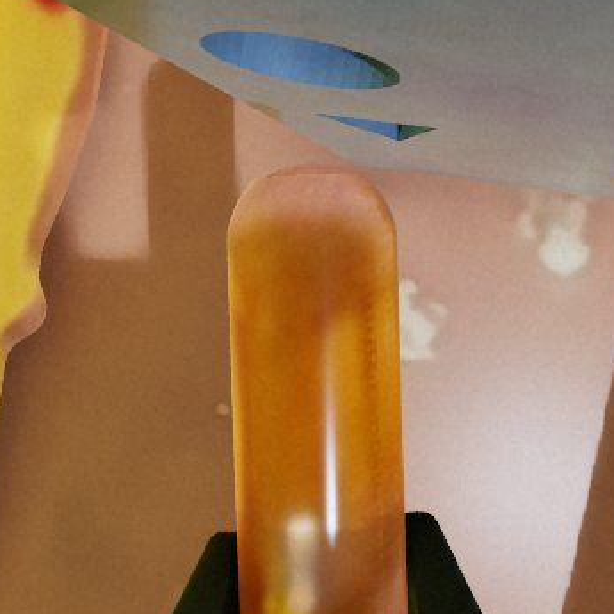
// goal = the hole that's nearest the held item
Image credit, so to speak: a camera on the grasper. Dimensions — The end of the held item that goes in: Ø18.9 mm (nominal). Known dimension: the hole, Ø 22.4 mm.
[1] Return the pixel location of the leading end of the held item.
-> [309, 161]
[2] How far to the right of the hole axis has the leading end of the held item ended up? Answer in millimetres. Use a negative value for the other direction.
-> +2.7
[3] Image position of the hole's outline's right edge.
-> [400, 81]
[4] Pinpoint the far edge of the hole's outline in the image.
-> [299, 82]
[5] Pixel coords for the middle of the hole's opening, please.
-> [300, 63]
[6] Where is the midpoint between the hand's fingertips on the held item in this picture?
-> [323, 547]
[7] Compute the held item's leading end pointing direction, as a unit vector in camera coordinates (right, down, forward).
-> [-0.03, -0.99, -0.12]
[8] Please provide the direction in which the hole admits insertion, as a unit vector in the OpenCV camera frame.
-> [0.17, -0.98, -0.12]
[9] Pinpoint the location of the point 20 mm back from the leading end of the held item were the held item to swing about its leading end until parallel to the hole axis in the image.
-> [280, 340]
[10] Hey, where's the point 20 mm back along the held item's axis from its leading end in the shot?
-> [315, 342]
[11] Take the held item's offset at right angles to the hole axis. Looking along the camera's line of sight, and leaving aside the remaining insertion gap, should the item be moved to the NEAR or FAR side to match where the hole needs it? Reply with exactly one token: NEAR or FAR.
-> FAR
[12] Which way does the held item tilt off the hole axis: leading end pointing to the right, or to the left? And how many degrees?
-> 11 degrees left
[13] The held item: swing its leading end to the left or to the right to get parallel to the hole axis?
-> Right
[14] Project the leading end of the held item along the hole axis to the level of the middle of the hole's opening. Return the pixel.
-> [325, 63]
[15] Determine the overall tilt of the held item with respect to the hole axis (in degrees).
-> 11
